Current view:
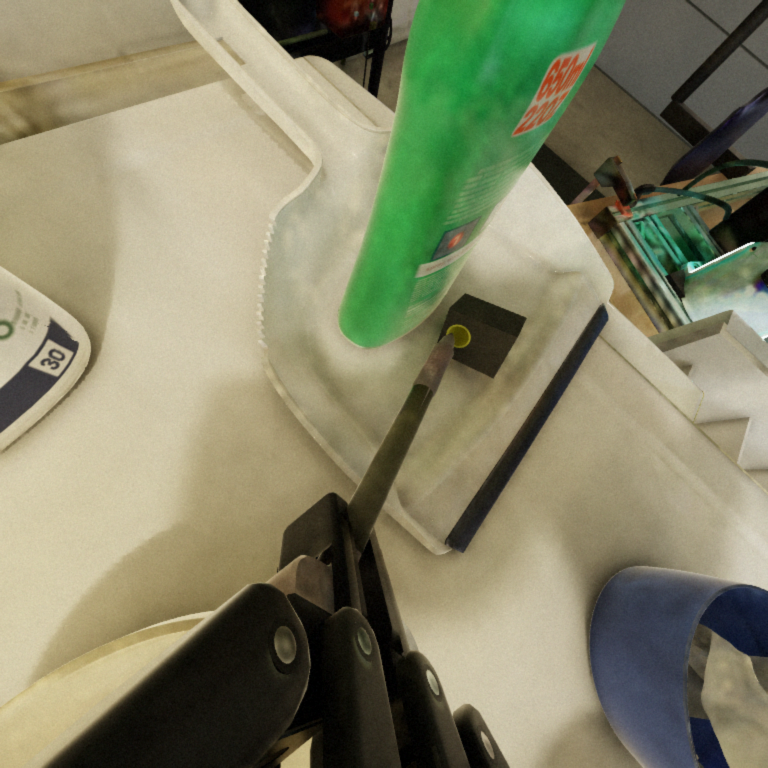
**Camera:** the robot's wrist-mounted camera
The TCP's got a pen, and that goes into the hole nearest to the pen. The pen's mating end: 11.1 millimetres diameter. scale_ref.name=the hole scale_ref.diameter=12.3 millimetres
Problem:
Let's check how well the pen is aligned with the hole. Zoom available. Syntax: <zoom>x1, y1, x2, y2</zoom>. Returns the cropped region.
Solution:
<zoom>400, 300, 500, 400</zoom>
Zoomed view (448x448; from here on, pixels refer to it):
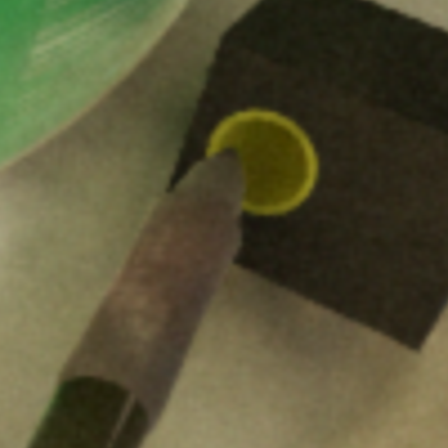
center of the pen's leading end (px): (229, 155)
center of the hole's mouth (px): (260, 163)
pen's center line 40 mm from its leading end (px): (125, 363)
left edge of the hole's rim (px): (215, 151)
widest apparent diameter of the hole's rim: 96 px
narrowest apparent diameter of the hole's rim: 85 px
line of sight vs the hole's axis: 30 degrees
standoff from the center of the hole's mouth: 8.7 mm
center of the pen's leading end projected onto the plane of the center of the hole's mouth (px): (254, 128)
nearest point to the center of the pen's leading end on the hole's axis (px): (236, 191)
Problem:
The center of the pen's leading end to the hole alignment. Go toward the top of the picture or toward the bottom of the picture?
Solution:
down
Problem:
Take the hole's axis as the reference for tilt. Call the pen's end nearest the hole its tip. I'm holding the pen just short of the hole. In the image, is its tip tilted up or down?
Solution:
Up
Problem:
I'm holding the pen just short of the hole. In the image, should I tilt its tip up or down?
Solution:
Down
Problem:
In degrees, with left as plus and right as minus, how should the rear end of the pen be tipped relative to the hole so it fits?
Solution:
+6°
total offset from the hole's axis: 4.8 mm
